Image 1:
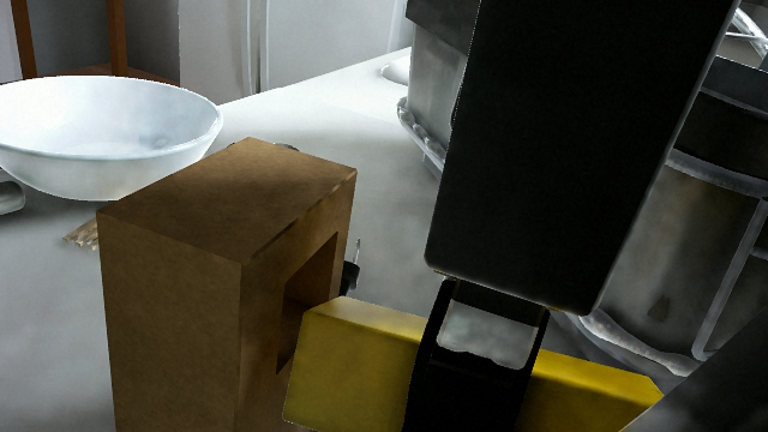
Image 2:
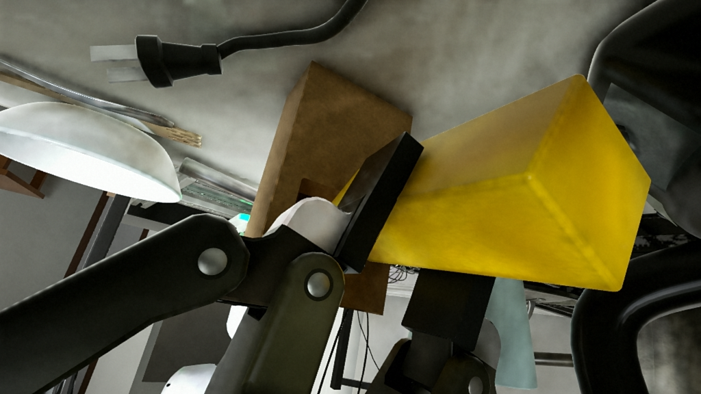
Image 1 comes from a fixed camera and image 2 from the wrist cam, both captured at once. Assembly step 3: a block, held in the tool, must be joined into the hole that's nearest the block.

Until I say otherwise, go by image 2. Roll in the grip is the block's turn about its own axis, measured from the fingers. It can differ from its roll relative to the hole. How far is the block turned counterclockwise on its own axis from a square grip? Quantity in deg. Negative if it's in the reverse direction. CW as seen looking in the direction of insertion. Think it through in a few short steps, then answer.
Across its leading end, its midline runs from (340, 190) to (386, 236)
Square in the fingers, that would run from (338, 193) to (388, 233)
So it's rolled about 6° clockwise
=> -6

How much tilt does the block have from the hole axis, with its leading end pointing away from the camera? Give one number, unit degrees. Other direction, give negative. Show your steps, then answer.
If it were straight, the block would be seen about 33° from end-on
It's seen about 29° from end-on
Its rear end leans 33 - 29 = 4° towards the camera, so its leading end points away from the camera
=> 4

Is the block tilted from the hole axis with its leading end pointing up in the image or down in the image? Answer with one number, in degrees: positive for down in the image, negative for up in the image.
-3

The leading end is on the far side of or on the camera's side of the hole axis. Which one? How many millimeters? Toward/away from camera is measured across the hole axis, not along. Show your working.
Image 2: leading end at (364, 214), hole at (328, 223)
Image 1: leading end at (312, 351), hole at (308, 300)
Let g be the gap along the axis, d the offset away from image 2's camera, and s the offset downward in image 2
s ≈ 0.0 mm
In image 2 it looks 14.9 mm out along the axis: 0.44 g + 0.9 d = 14.9
In image 1 it looks 5.9 mm out along the axis: 0.95 g - 0.11 d - 0.29 s = 5.9
Solving: g = 7.7 mm, d = 12.8 mm
=> far side, 12.8 mm

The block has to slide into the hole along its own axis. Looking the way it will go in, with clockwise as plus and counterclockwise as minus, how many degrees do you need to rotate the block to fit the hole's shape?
-25°
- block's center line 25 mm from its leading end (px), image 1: (405, 379)
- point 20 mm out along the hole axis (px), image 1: (375, 324)
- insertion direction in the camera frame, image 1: [-0.93, -0.29, 0.24]
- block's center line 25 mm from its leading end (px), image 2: (400, 208)
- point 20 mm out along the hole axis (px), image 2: (353, 217)
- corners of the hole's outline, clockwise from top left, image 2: (302, 176), (366, 201), (353, 269), (282, 250)
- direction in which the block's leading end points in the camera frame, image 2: [-0.44, 0.13, 0.89]
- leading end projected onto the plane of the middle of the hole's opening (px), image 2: (354, 216)
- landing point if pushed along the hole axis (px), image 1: (286, 341)
